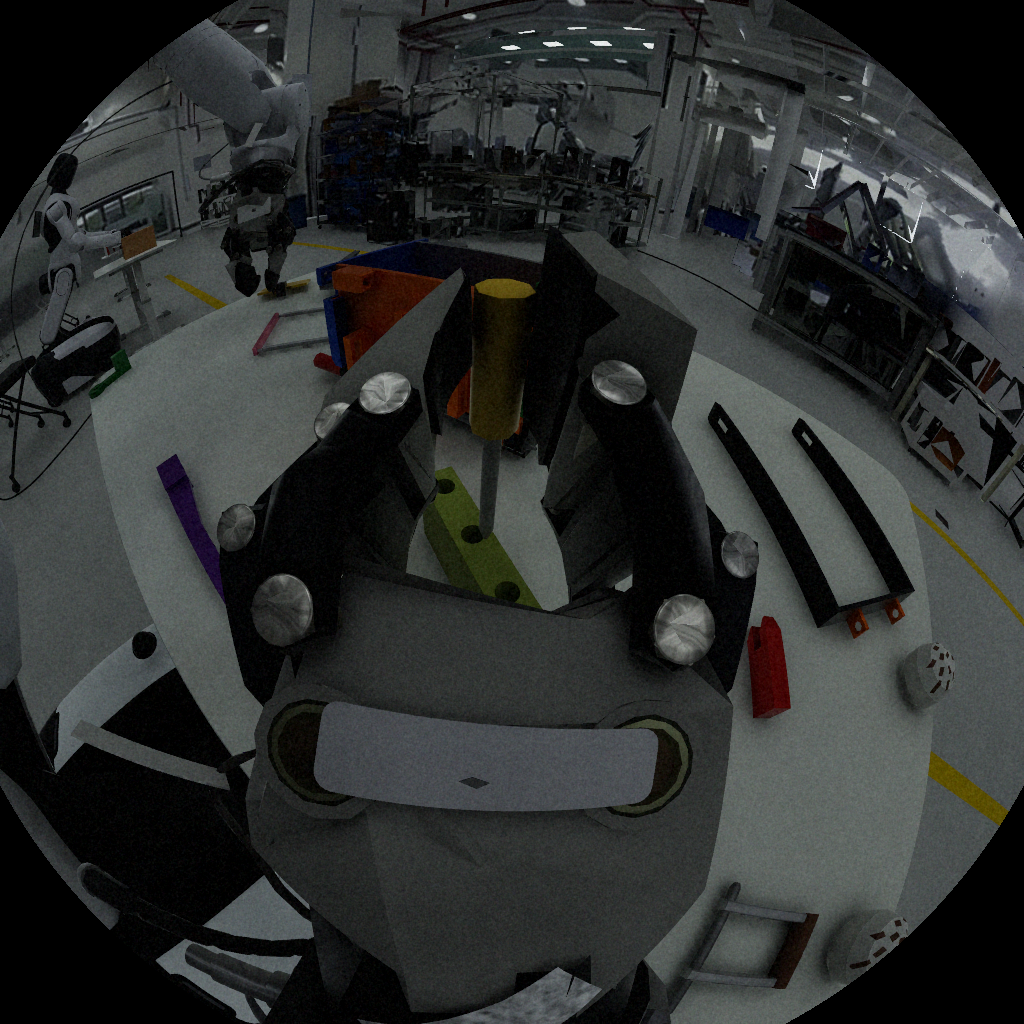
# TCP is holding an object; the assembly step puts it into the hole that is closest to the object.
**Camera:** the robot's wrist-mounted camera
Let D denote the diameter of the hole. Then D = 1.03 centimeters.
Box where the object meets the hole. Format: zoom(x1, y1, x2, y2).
zoom(430, 470, 530, 570)
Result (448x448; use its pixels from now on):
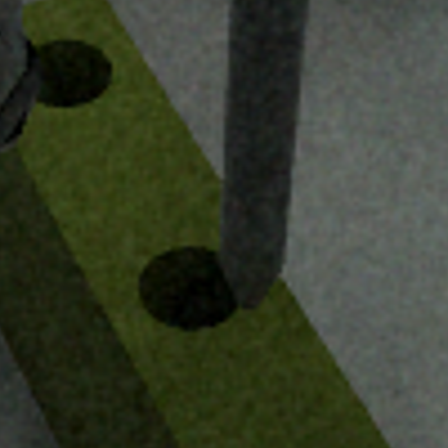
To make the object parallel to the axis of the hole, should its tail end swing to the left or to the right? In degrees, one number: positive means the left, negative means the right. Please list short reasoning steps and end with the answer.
Leading end at (248, 302)
30 mm back along its center line: (263, 90)
If it were straight, that would be at (267, 77)
The difference has a component of 3.4 px to the left
At about 12.47 px/mm, that's 3.4 / 12.47 = 0.3 mm
Its tail end leans asin(0.3 / 30) = 1° that way, so its leading end points to the right
Answer: -1
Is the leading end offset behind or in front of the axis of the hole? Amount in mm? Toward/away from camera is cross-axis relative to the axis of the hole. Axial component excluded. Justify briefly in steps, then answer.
Leading end at (248, 302), hole at (190, 287)
Gap along the axis ≈ 5.7 mm
Pushed straight in, it lands at (246, 338)
Its miss has a component of 47.6 px toward the viewer
Scale that way ≈ 8.3 px/mm
Offset = 47.6 / 8.3 = 5.7 mm
Answer: 5.7 mm in front
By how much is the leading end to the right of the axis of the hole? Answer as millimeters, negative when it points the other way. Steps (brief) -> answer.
Leading end at (248, 302), hole at (190, 287)
Gap along the axis ≈ 5.7 mm
Pushed straight in, it lands at (246, 338)
Its miss has a component of 58.0 px to the right
Scale that way ≈ 10.36 px/mm
Offset = 58.0 / 10.36 = 5.6 mm
Answer: 5.6
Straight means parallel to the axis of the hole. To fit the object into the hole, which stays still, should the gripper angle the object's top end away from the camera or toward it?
Angle the top end 3 degrees away from the camera.
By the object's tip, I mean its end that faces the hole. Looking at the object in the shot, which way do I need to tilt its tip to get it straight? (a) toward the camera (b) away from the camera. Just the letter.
a
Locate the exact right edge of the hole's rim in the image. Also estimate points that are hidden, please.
(243, 291)
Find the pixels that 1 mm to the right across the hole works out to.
10.2
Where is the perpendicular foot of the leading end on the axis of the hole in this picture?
(192, 251)
